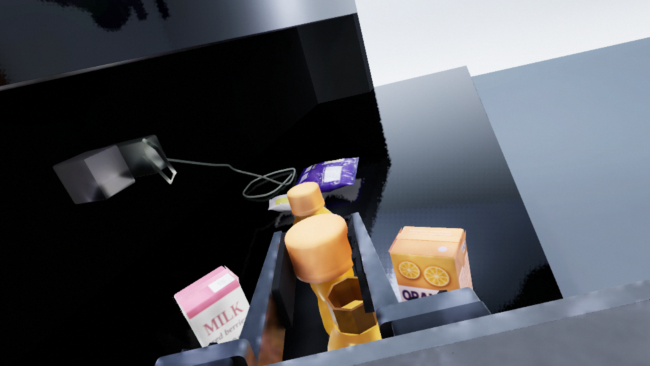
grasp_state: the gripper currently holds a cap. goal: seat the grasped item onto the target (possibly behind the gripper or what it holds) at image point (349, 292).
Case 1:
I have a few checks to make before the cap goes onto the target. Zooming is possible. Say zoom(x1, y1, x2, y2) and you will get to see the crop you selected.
zoom(260, 210, 410, 360)
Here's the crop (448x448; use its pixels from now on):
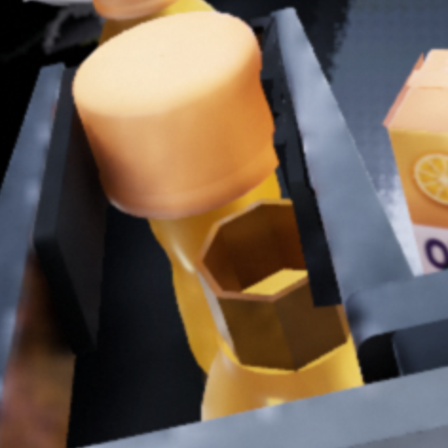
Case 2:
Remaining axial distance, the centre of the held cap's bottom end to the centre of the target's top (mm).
21 mm
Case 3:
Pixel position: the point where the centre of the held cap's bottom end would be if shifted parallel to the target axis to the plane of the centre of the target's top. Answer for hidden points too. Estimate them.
[228, 256]
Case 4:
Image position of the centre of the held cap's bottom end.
[194, 156]
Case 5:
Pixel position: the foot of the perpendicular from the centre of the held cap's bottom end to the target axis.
[233, 144]
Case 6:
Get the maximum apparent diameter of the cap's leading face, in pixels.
191
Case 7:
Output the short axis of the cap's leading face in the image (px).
104
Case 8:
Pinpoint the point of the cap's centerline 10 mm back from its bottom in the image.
[177, 104]
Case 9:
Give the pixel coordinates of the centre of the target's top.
[265, 245]
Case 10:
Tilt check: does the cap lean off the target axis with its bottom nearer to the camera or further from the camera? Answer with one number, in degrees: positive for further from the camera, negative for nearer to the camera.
-1
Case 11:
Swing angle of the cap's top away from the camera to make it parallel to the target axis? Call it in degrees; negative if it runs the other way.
-1
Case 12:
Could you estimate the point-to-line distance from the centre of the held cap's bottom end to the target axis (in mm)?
7
